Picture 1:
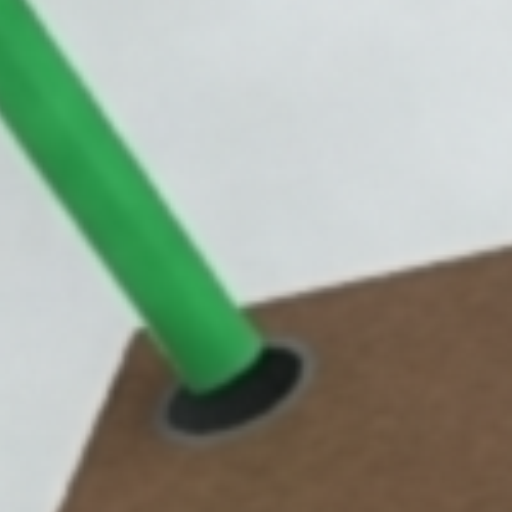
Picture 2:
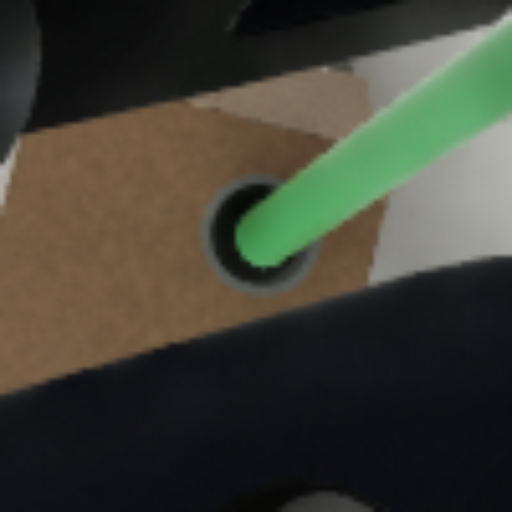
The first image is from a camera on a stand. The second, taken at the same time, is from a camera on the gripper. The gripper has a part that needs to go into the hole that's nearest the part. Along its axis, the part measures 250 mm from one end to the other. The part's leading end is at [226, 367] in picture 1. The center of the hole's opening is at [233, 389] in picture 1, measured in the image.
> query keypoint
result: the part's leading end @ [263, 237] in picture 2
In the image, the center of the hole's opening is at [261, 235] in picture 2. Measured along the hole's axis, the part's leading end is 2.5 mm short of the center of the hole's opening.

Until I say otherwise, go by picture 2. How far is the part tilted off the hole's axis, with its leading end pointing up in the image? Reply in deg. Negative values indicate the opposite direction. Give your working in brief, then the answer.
Leading end at [263, 237]
50 mm back along its center line: [380, 162]
If it were straight, that would be at [307, 255]
The difference has a component of 92.5 px up in the image
At about 8.88 px/mm, that's 92.5 / 8.88 = 10.4 mm
Its back end leans asin(10.4 / 50) = 12° that way, so its leading end points down in the image
Final answer: -12
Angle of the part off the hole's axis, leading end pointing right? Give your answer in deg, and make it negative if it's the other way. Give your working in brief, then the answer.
Leading end at [263, 237]
50 mm back along its center line: [380, 162]
If it were straight, that would be at [307, 255]
The difference has a component of 75.3 px right
At about 8.8 px/mm, that's 75.3 / 8.8 = 8.6 mm
Its back end leans asin(8.6 / 50) = 10° that way, so its leading end points left
Final answer: -10
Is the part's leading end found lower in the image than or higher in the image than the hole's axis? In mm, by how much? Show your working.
Leading end at [263, 237], hole at [261, 235]
Gap along the axis ≈ 2.5 mm
Pushed straight in, it lands at [261, 237]
Its miss has a component of 1.9 px down in the image
Scale that way ≈ 7.54 px/mm
Offset = 1.9 / 7.54 = 0.3 mm
Final answer: lower, 0.3 mm
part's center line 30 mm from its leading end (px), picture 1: [43, 98]
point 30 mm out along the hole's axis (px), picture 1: [111, 111]
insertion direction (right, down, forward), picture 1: [0.41, 0.74, 0.54]
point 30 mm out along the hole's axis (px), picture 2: [285, 244]
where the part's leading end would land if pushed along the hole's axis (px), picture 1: [236, 388]
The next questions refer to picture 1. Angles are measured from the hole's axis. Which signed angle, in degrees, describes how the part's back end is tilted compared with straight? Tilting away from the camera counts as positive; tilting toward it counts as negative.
+12°
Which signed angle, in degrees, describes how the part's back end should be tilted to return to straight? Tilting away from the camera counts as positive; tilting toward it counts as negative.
-12°
